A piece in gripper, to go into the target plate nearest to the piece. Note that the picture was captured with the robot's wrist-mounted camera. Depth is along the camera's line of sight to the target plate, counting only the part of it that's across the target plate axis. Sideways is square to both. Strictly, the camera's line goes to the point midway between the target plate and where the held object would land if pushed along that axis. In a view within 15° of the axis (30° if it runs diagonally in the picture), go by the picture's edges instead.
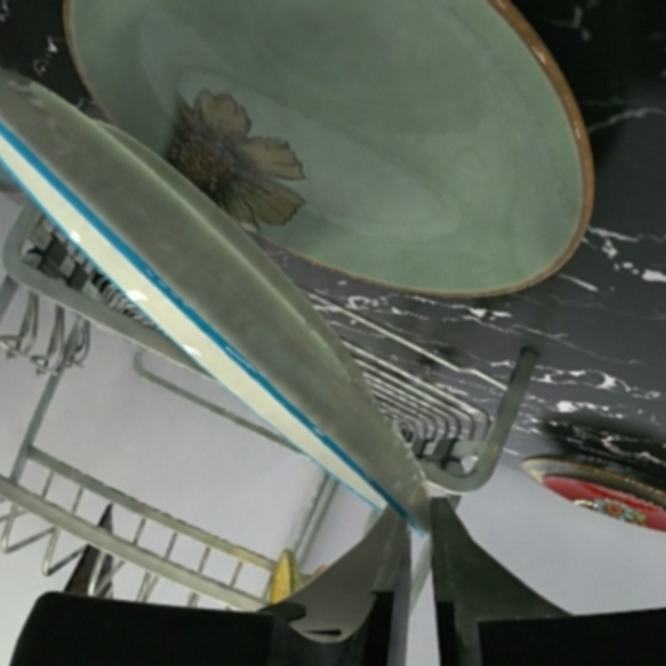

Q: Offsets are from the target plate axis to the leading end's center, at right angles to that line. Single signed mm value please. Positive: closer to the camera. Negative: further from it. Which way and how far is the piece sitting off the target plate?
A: -8
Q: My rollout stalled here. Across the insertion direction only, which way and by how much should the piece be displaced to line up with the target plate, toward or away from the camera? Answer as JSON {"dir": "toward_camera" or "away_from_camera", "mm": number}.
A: {"dir": "toward_camera", "mm": 8}
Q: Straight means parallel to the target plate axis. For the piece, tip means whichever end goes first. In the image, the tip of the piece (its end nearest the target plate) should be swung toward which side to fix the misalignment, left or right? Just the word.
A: left
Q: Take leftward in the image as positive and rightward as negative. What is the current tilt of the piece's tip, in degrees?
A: -14°
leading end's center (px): (217, 275)
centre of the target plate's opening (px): (293, 144)
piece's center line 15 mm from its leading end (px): (186, 309)
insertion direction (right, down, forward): [0.39, -0.90, 0.18]
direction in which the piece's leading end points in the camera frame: [0.61, -0.76, 0.21]
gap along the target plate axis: 51 mm
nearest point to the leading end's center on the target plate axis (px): (216, 266)
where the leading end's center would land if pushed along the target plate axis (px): (290, 157)
